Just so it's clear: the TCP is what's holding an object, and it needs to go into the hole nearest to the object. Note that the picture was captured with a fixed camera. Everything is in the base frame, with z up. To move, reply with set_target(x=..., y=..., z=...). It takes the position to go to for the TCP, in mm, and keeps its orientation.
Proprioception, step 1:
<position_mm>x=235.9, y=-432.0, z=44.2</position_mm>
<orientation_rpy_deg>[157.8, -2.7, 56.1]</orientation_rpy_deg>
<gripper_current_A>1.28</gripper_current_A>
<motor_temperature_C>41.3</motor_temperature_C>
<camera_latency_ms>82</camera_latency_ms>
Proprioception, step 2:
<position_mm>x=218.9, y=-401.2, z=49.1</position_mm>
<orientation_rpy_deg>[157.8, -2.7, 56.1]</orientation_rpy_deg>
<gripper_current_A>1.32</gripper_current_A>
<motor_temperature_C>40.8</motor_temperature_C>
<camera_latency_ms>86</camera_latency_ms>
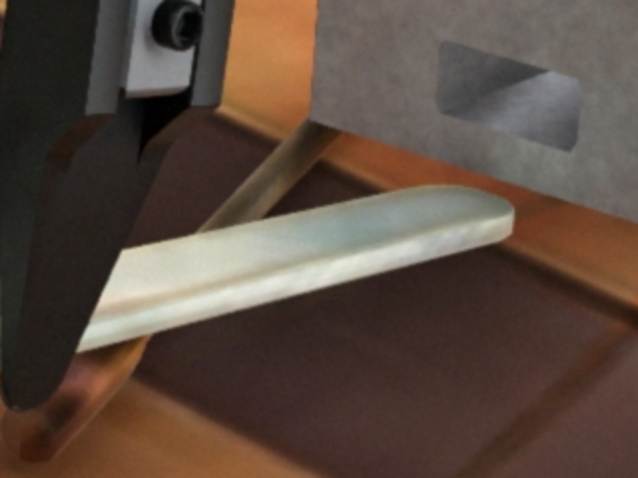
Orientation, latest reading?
[157.8, -2.7, 56.1]
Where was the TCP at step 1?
x=235.9, y=-432.0, z=44.2
